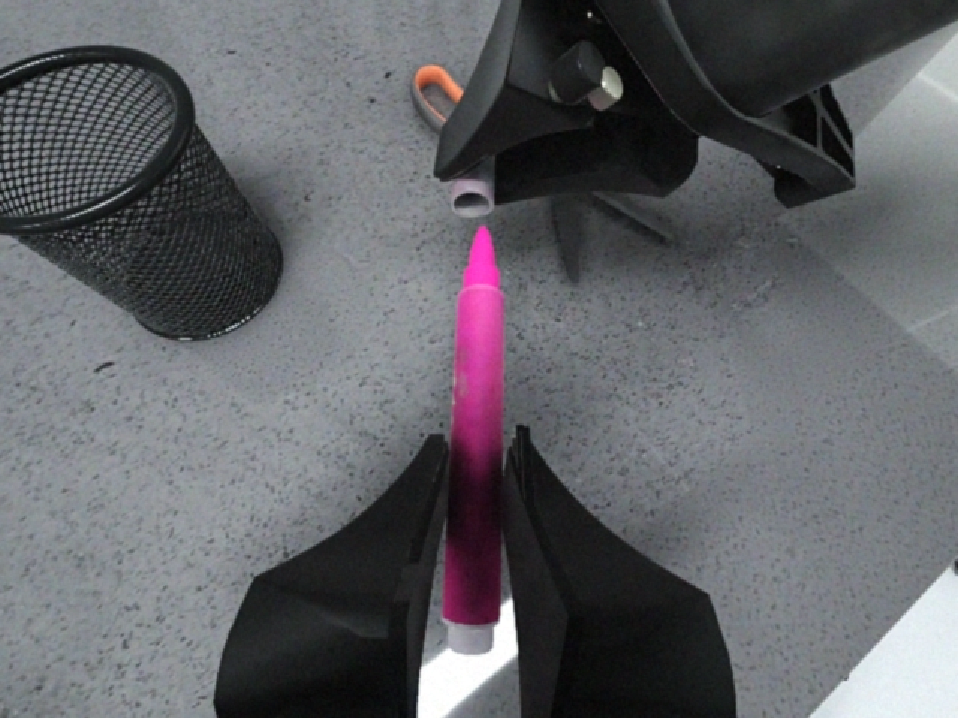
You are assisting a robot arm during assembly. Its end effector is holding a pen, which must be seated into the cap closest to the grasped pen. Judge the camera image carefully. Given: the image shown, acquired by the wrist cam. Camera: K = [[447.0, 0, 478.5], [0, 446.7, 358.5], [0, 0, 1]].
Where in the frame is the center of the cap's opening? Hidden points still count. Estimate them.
[471, 205]
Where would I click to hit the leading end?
[483, 227]
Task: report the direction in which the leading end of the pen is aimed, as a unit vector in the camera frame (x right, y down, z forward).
[0.03, -0.95, 0.31]
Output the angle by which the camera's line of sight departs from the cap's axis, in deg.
52°
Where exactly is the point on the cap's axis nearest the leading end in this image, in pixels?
[470, 228]
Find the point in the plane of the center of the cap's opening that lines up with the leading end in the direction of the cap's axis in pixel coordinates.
[483, 203]
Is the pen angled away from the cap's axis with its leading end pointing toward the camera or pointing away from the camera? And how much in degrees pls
Toward, 1°
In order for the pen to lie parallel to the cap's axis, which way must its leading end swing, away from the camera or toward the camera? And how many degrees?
Away, 1°
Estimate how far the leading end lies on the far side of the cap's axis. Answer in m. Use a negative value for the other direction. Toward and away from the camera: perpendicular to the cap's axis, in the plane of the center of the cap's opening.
-0.001
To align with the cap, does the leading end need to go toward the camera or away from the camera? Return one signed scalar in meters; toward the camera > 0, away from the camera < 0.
-0.001
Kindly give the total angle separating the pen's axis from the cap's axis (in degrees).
1°
